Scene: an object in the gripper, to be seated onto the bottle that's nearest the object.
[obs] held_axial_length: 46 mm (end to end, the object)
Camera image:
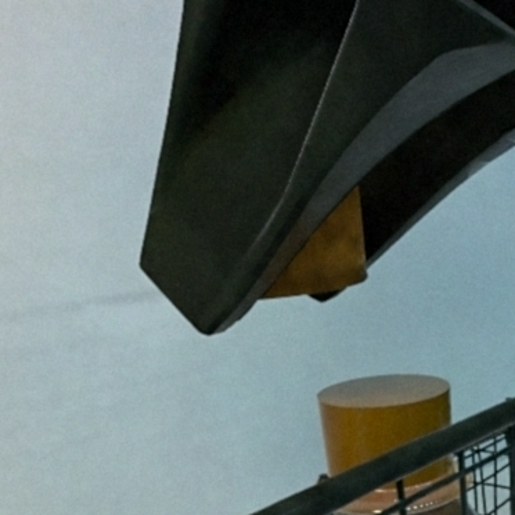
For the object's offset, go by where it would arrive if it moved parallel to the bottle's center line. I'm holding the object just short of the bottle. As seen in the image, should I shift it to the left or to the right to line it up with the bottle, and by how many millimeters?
To the right, 16 mm
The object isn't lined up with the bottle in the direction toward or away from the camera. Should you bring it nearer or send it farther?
Nearer
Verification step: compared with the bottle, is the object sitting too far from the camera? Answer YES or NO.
YES
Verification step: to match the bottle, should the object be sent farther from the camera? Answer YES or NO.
NO
